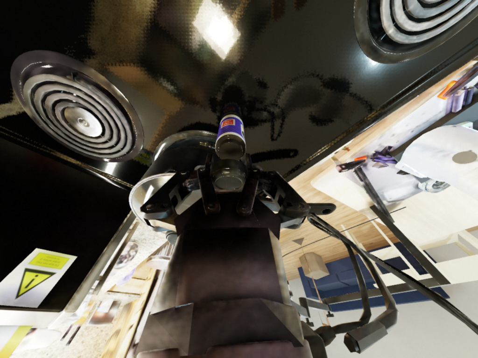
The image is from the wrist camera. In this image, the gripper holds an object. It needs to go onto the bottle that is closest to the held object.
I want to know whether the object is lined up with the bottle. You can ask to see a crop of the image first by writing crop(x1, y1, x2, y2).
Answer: crop(170, 110, 270, 210)
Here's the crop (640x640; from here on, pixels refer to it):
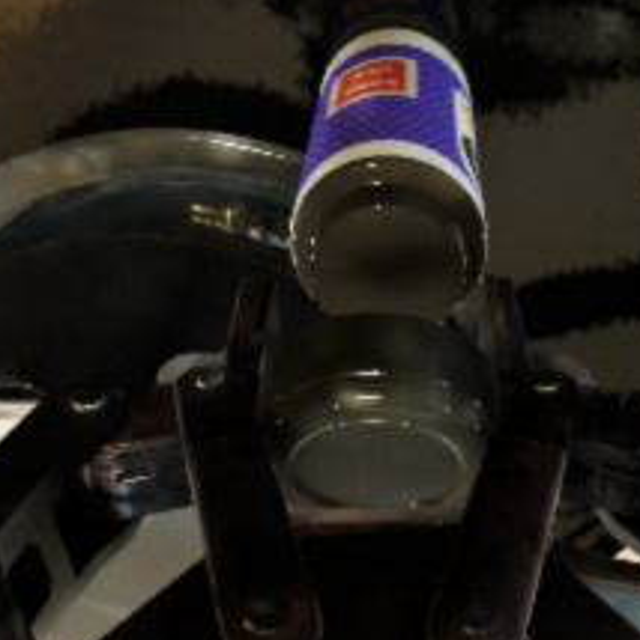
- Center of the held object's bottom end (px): (379, 389)
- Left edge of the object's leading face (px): (260, 385)
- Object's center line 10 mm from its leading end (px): (378, 434)
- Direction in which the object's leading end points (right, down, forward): [-0.01, -0.83, 0.56]
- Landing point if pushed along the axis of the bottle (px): (384, 284)
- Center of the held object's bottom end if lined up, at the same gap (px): (383, 381)
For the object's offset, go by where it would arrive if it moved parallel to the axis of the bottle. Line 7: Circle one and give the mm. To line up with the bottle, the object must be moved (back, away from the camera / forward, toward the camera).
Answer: Forward, toward the camera, 2.1 mm
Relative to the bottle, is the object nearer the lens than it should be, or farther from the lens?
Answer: Farther
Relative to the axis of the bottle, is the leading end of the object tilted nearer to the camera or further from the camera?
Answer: Nearer
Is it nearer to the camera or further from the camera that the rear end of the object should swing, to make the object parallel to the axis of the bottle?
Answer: Nearer
